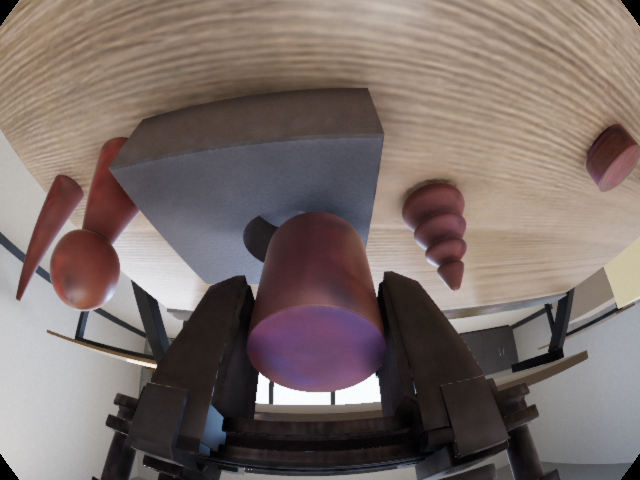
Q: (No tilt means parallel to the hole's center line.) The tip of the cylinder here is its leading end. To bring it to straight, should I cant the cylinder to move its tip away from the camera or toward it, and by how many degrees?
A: Tip toward the camera, 24°

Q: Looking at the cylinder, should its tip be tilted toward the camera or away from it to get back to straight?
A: toward

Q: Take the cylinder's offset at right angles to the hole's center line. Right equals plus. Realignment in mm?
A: -10.1 mm

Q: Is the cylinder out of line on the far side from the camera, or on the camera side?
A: On the camera side, 10.3 mm.

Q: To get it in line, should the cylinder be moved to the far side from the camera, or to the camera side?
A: To the far side from the camera, 10.3 mm.

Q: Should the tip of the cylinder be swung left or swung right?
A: It should be swung left.

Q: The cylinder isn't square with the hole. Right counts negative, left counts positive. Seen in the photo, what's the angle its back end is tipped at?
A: 2°

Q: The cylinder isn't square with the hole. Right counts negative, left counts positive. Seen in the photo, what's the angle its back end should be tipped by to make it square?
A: -2°
